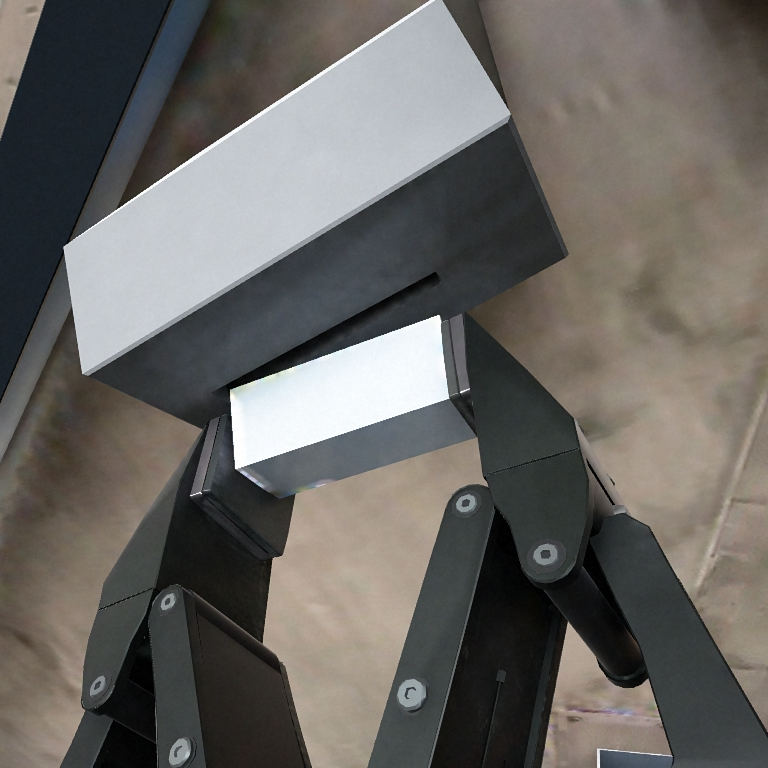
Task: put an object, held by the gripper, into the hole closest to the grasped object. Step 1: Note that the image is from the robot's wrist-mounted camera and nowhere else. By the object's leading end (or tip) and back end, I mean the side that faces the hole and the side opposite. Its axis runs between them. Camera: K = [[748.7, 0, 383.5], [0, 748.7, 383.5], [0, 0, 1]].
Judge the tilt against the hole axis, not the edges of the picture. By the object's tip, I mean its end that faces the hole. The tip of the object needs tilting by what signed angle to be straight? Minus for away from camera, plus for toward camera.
+2°

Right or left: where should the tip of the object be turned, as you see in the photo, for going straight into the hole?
left

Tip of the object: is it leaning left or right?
Right.

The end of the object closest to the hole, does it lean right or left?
It leans right.

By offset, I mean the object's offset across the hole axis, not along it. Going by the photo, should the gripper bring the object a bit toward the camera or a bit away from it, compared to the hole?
A bit away from the camera, 2 mm.
